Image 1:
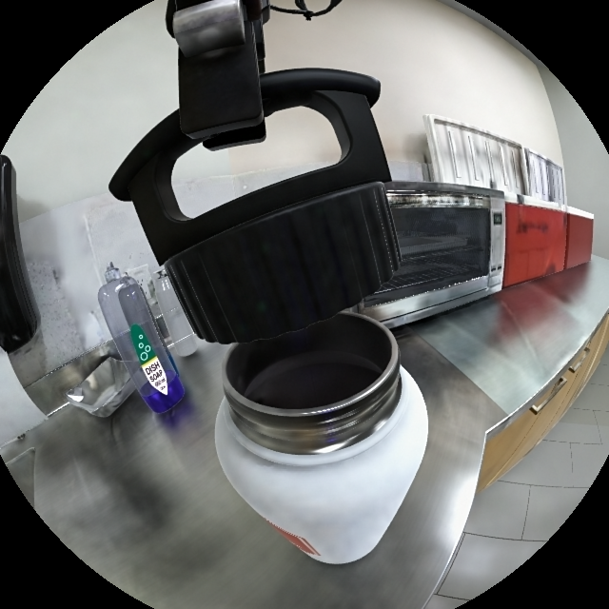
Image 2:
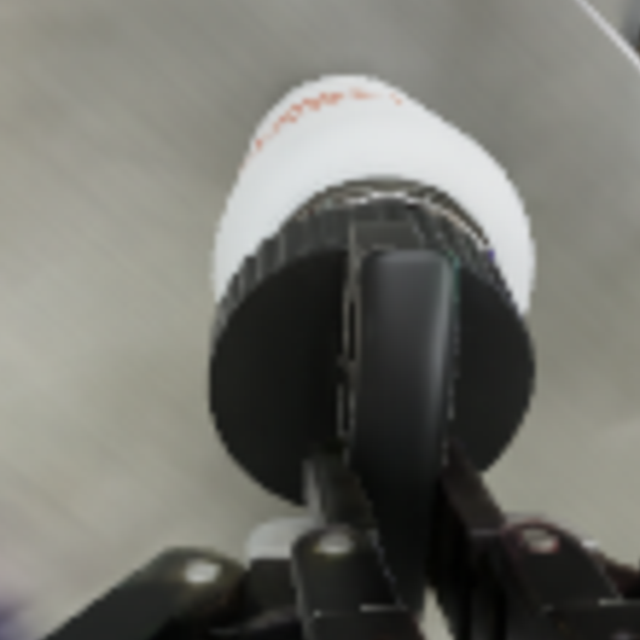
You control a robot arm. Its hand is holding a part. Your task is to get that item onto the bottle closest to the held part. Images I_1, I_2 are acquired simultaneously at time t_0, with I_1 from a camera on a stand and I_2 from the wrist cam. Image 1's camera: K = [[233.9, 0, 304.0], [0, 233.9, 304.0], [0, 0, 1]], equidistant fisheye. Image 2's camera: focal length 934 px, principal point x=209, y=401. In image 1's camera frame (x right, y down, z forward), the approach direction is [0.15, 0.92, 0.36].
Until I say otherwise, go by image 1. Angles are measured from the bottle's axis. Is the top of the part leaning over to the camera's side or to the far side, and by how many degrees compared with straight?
To the camera's side, 2 degrees.
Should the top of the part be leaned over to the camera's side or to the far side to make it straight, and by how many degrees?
To the far side, 2 degrees.
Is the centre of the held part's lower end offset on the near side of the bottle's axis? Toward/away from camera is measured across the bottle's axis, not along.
no
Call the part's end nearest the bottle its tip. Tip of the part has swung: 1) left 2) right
2
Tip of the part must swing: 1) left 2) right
1
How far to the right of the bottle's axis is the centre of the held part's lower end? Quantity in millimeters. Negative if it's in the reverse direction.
-0.9
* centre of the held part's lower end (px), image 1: x=292, y=279
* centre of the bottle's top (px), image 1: x=306, y=346
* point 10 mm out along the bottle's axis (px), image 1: x=302, y=319
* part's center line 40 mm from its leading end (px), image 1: x=248, y=160
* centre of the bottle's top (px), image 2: x=379, y=314
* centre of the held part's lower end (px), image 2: x=360, y=345
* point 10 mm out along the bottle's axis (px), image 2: x=383, y=326
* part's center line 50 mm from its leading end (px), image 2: x=384, y=476
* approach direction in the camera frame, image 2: [0.09, -0.37, 0.92]
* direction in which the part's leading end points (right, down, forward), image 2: [0.05, -0.53, 0.85]
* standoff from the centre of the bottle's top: 21.6 mm
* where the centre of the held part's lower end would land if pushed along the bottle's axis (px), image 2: x=355, y=318
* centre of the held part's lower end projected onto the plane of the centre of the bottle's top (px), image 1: x=302, y=337
